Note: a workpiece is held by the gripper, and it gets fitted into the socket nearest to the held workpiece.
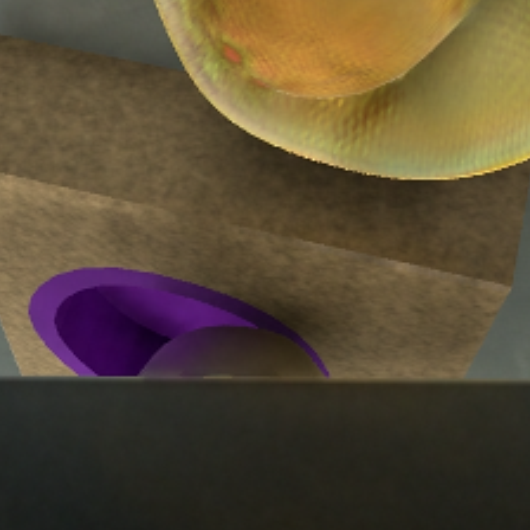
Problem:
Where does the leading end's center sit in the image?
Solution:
(229, 388)

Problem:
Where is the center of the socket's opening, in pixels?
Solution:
(176, 358)

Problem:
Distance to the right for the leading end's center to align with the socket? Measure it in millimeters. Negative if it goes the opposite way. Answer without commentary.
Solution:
-10.7

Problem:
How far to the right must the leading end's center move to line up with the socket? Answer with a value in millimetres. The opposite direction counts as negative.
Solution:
-10.7

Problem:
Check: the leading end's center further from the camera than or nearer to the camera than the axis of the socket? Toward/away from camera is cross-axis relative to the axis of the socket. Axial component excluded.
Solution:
nearer

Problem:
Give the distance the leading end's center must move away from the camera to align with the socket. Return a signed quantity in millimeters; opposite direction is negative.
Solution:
14.2

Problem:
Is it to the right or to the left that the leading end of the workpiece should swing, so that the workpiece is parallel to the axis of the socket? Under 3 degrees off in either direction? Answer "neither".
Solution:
right

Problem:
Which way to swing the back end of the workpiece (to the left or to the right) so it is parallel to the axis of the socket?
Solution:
left

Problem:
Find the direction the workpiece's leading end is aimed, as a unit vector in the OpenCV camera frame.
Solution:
[0.03, -0.71, 0.70]

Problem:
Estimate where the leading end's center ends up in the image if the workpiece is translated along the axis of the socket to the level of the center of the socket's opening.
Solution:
(242, 343)

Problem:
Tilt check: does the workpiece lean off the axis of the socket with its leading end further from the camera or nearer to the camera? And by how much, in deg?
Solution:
further, 21.7 degrees

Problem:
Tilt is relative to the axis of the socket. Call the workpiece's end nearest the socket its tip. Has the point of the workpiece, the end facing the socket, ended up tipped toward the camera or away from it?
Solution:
Away from it
